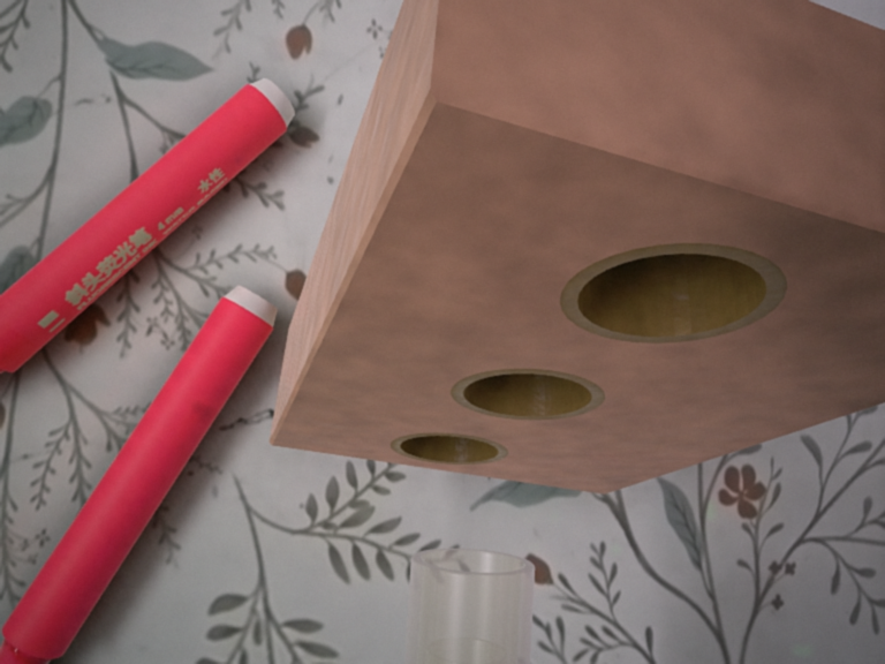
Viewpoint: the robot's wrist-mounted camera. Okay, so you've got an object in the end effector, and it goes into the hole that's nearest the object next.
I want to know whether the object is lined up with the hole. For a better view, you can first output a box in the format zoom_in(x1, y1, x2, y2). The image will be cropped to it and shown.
zoom_in(210, 150, 720, 660)
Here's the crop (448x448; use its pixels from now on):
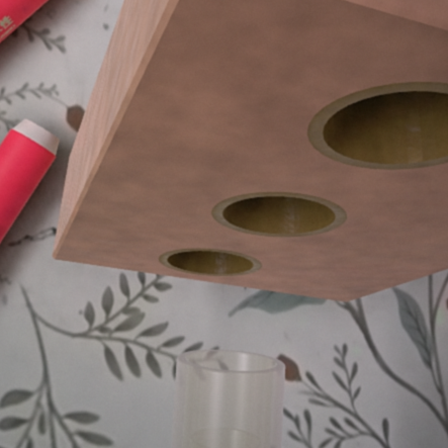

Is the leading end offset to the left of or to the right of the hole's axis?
Left

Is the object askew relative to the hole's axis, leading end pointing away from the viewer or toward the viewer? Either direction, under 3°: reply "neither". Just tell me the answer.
Toward

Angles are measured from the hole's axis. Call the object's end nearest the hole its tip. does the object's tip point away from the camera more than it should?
no

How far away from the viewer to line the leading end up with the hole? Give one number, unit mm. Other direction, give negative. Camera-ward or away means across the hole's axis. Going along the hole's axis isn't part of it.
5.9

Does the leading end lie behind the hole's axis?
No

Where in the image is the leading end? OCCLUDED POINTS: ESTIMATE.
(230, 360)

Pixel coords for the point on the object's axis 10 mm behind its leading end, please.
(226, 434)

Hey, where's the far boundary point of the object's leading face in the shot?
(233, 350)

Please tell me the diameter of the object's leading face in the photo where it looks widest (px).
108

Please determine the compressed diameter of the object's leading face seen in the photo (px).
22

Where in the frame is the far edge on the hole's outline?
(276, 233)

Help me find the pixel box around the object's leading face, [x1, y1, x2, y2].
[177, 349, 284, 373]

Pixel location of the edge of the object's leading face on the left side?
(177, 355)

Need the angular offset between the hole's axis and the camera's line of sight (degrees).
71

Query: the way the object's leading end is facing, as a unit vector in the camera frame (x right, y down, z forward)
[0.06, -0.99, 0.11]

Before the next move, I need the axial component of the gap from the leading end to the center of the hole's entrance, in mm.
23.6

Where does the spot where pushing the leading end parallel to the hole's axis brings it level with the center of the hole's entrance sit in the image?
(238, 202)

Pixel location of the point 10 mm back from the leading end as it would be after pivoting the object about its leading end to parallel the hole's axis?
(227, 438)
